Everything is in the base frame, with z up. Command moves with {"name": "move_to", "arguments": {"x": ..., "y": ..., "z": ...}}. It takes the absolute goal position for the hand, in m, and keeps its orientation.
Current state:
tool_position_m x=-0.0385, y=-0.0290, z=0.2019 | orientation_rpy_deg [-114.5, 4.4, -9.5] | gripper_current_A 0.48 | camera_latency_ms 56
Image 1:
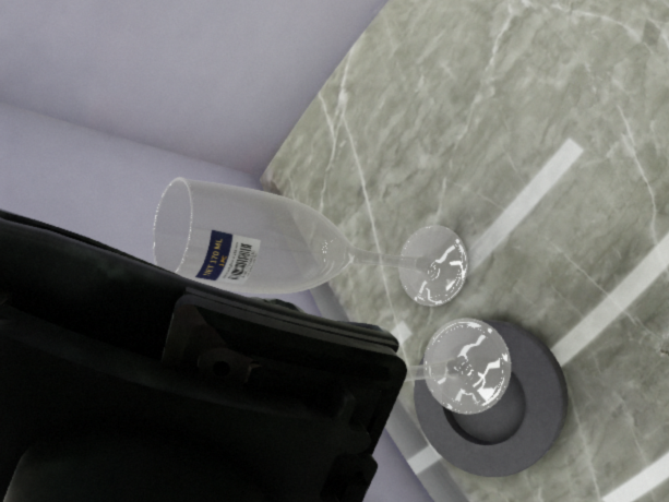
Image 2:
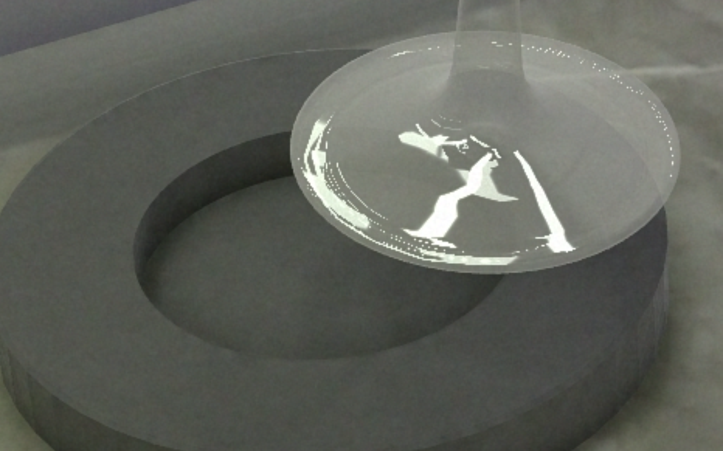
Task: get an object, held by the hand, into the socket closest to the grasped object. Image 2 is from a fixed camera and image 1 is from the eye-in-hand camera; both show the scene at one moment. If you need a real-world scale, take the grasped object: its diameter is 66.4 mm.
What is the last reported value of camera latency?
56 ms
